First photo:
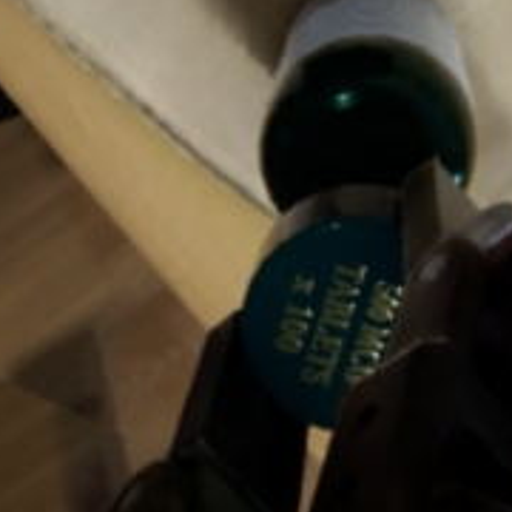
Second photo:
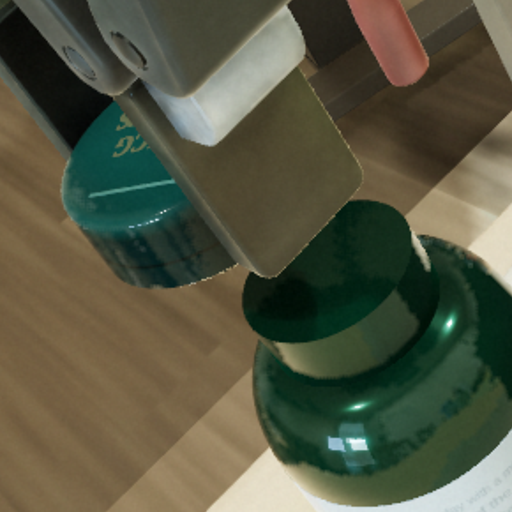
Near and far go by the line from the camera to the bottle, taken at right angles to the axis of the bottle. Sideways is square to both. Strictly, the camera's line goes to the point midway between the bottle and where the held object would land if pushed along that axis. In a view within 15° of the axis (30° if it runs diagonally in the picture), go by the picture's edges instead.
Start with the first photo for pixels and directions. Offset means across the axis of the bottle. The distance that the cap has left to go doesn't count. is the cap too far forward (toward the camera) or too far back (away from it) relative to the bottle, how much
too far back, 8.3 mm
